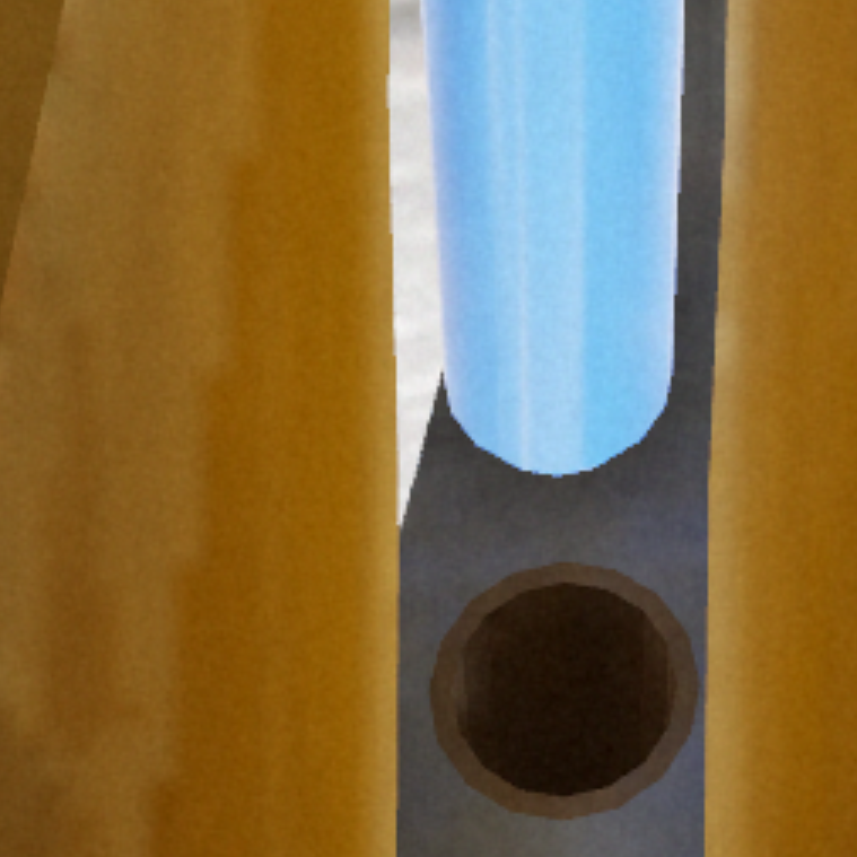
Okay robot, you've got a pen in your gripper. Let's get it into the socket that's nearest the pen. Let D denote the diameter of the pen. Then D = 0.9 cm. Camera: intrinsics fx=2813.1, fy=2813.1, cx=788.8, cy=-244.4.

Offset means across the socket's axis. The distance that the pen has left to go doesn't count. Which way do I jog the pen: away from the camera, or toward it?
toward
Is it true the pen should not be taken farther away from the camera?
Yes
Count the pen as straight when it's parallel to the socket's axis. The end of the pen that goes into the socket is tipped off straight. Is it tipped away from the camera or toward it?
toward
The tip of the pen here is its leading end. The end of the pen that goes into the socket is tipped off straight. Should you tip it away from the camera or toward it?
away
